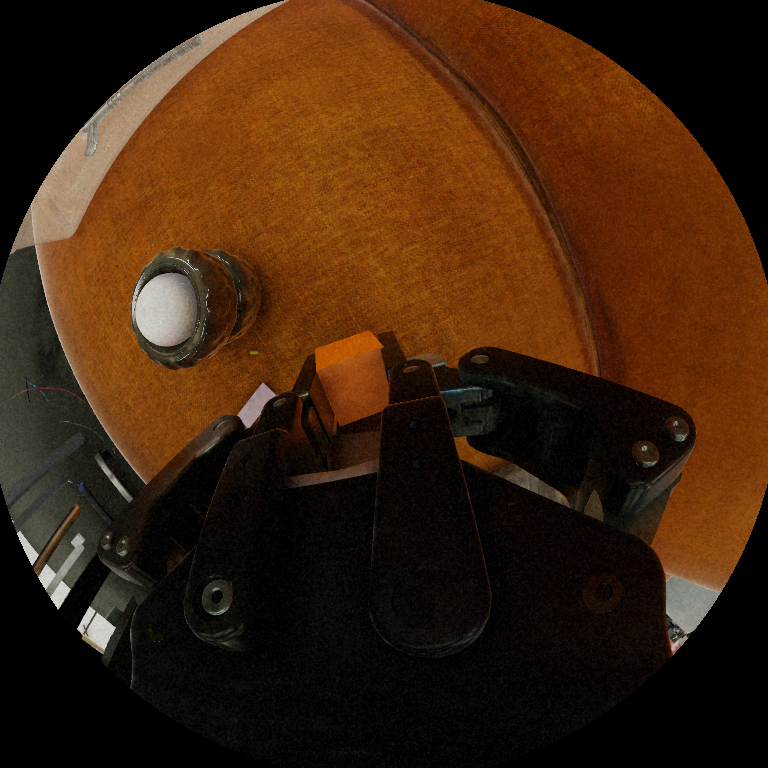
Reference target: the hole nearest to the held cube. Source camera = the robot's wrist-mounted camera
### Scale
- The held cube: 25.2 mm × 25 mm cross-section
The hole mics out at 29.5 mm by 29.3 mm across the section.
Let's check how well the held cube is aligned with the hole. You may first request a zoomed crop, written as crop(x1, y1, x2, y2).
crop(290, 300, 440, 450)
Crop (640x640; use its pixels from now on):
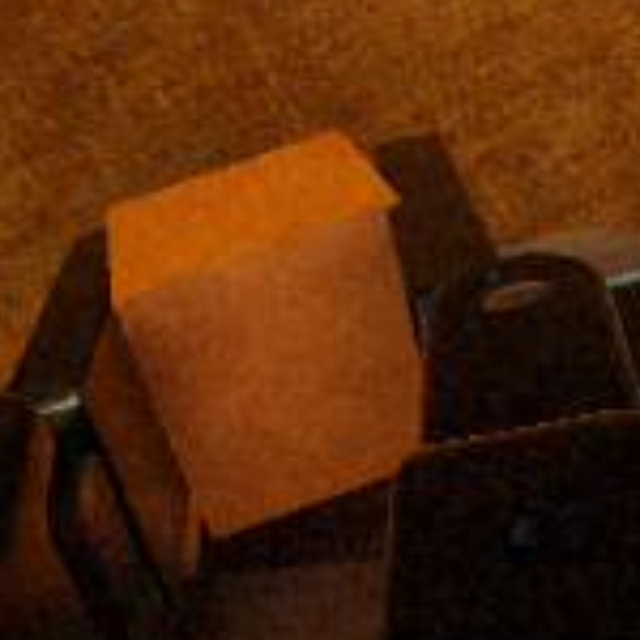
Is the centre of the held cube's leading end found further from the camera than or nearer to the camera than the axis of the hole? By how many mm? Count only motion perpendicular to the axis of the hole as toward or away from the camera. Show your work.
Leading end at (315, 431), hole at (315, 461)
Gap along the axis ≈ 5.8 mm
Pushed straight in, it lands at (319, 473)
Its miss has a component of 12.1 px nearer to the camera
Scale that way ≈ 6.48 px/mm
Offset = 12.1 / 6.48 = 1.9 mm
Final answer: Nearer, 1.9 mm
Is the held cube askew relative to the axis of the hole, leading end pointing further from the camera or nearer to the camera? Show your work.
If it were straight, the held cube would be seen about 49° from end-on
It's seen about 60° from end-on
Its rear end leans 60 - 49 = 11° further from the camera, so its leading end points nearer to the camera
Final answer: Nearer
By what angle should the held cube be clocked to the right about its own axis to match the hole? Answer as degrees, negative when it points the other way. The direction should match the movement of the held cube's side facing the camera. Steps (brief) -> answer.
Across its leading end, its midline runs from (198, 473) to (432, 388)
Matched to the hole, that would run from (198, 462) to (436, 399)
So it's rolled about 10° to the right
Final answer: -10
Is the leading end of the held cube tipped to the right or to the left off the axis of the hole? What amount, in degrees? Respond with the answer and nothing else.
Right, 12 degrees
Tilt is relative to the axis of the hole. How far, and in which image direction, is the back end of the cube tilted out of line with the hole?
12° to the left
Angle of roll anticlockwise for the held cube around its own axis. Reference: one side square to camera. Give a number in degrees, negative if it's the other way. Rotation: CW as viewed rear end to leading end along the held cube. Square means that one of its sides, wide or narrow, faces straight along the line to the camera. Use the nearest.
1
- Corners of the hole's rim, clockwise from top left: (183, 385), (436, 364), (475, 550), (171, 576)
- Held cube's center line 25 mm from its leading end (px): (238, 205)
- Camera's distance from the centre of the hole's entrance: 12.2 cm
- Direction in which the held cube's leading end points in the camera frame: [0.25, 0.85, 0.47]
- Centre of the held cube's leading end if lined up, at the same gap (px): (311, 419)
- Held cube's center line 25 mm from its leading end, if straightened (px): (296, 214)
